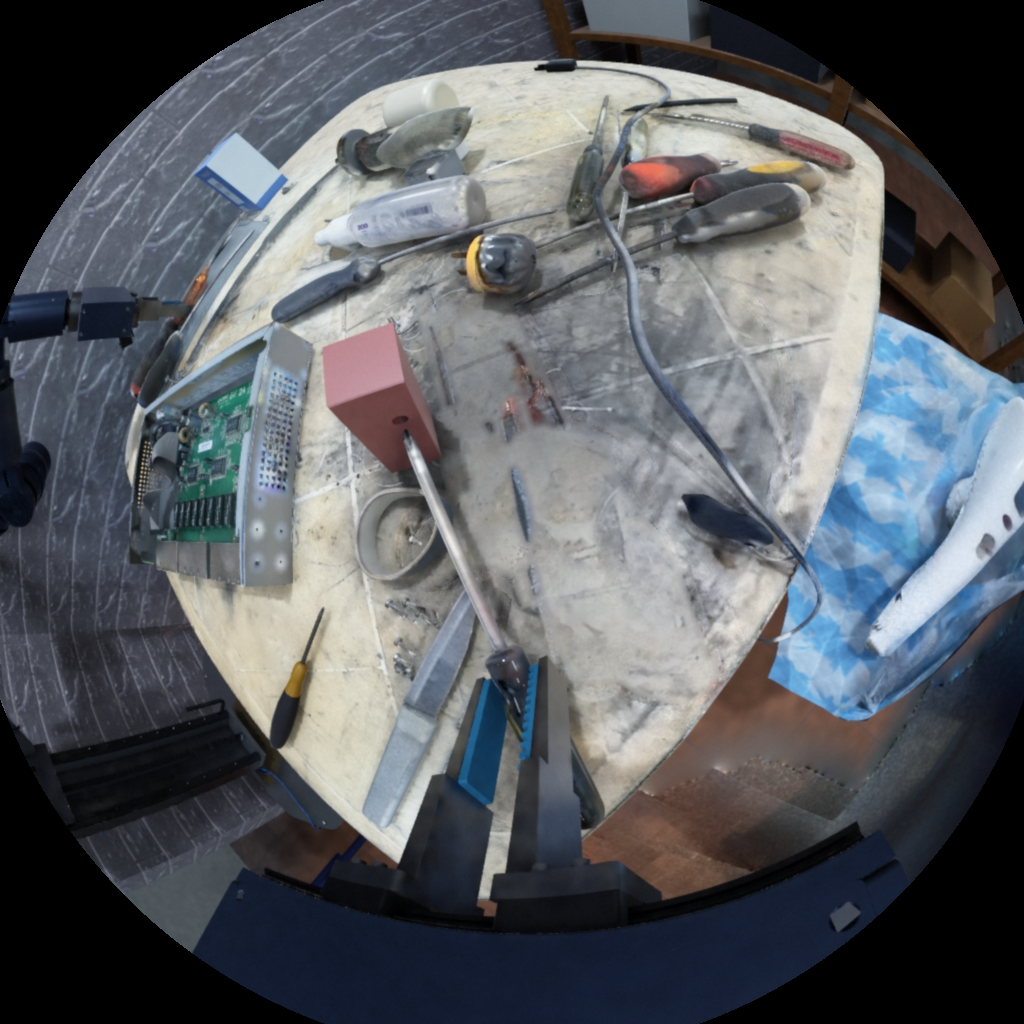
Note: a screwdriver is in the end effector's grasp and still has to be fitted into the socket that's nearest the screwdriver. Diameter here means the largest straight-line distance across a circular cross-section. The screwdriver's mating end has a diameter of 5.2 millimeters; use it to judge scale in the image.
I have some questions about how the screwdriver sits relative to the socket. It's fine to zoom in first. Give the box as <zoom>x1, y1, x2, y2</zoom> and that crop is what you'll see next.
<zoom>350, 370, 470, 490</zoom>
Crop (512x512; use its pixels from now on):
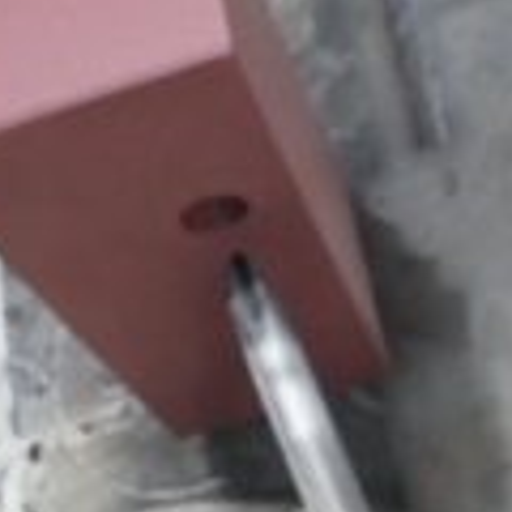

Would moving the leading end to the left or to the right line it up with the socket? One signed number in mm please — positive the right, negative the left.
-1.1

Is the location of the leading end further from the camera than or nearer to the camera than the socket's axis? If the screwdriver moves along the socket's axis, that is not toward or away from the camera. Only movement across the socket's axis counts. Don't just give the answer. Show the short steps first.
Leading end at (234, 254), socket at (214, 213)
Gap along the axis ≈ 1.1 mm
Pushed straight in, it lands at (232, 244)
Its miss has a component of 34.0 px further from the camera
Scale that way ≈ 4.67 px/mm
Offset = 34.0 / 4.67 = 7.3 mm
So: further

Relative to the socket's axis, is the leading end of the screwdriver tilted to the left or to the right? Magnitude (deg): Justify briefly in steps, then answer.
Leading end at (234, 254)
20 mm back along its center line: (303, 426)
If it were straight, that would be at (274, 437)
The difference has a component of 29.8 px to the right
At about 10.43 px/mm, that's 29.8 / 10.43 = 2.9 mm
Its tail end leans asin(2.9 / 20) = 8° that way, so its leading end points to the left
So: left, 8°
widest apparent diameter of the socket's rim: 73 px
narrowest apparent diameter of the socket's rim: 34 px
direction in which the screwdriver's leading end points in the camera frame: [-0.42, -0.89, 0.16]
